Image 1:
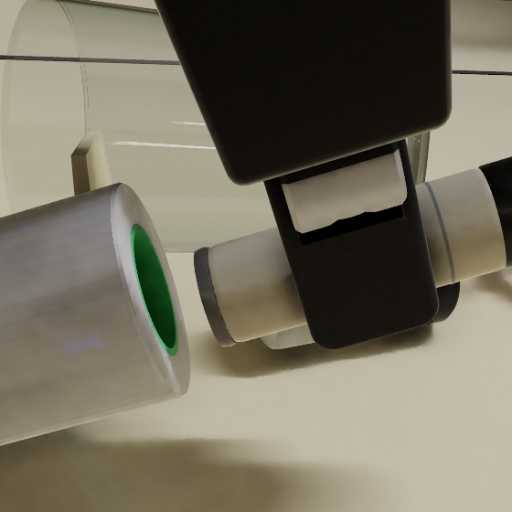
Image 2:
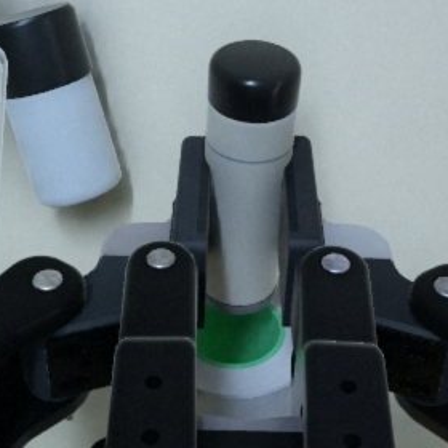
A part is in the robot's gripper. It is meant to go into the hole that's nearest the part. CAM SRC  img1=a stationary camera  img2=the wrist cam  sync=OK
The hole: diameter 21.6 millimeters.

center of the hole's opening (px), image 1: (155, 289)
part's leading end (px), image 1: (208, 299)
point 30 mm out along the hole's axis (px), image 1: (318, 244)
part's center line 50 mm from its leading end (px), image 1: (484, 219)
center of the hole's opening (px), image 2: (232, 327)
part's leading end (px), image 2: (237, 286)
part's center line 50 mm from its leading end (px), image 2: (252, 103)
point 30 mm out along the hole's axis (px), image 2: (240, 226)
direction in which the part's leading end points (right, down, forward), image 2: [-0.07, 0.84, 0.53]
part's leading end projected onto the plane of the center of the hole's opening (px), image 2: (235, 313)
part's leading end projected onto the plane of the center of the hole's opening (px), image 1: (163, 311)

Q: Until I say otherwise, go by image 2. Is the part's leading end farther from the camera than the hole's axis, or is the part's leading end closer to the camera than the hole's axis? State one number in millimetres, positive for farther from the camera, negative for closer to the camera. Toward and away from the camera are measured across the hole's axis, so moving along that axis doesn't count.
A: 4

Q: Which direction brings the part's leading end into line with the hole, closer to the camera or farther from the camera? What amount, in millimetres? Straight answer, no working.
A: closer, 4 mm

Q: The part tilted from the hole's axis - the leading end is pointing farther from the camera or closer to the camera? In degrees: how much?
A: farther, 1°

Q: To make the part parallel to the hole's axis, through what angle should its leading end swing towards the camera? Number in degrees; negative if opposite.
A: 1
